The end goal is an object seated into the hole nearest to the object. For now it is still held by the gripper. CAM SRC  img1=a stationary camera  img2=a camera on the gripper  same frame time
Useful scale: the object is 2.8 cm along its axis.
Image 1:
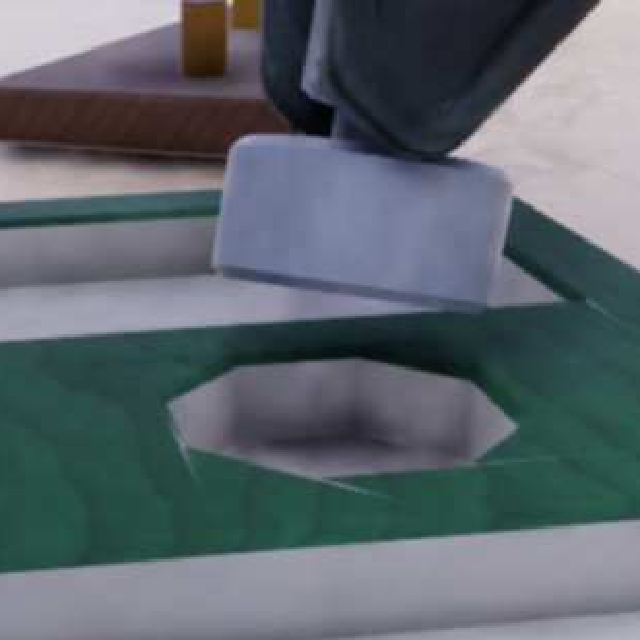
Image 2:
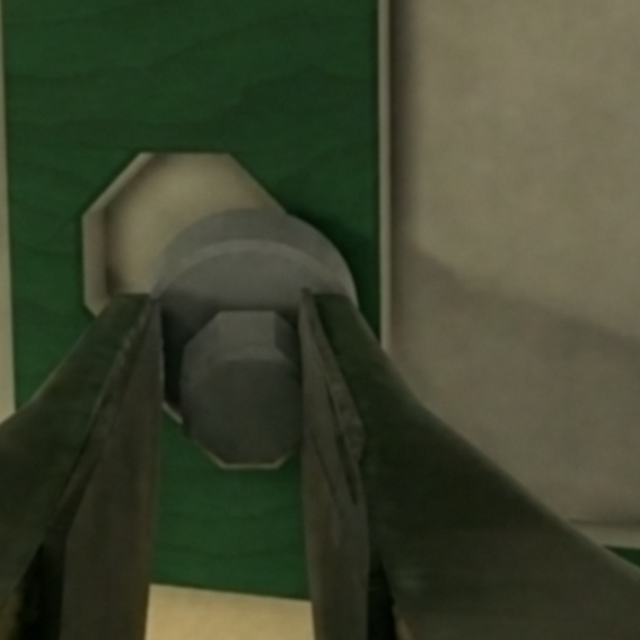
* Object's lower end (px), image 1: [347, 295]
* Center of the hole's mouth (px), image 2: [184, 265]
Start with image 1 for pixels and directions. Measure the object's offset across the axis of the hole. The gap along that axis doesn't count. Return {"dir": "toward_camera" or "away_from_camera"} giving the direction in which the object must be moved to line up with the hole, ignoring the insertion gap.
{"dir": "toward_camera"}
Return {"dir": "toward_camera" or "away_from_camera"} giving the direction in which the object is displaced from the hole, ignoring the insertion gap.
{"dir": "away_from_camera"}
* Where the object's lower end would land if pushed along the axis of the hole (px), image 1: [344, 363]
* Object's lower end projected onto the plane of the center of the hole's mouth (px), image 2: [262, 294]
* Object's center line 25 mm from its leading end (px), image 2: [248, 399]
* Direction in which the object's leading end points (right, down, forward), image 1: [-0.14, 0.96, 0.22]
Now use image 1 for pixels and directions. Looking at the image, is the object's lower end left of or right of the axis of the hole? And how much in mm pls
Right, 0.4 mm
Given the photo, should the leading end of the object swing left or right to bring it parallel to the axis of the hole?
Right
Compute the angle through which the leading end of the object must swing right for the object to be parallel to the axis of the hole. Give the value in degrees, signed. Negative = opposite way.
7
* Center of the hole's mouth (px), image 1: [338, 404]
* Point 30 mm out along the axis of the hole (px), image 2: [102, 312]
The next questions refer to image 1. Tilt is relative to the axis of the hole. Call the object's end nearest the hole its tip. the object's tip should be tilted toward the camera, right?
no
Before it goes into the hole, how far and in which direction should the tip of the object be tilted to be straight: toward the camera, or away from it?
17° away from the camera
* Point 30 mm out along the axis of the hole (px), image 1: [355, 49]
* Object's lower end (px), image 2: [249, 304]
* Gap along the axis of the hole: 6.7 mm
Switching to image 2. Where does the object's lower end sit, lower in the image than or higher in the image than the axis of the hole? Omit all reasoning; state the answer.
Lower
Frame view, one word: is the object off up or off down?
down
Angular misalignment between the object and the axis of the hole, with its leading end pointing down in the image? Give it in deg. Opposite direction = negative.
-11
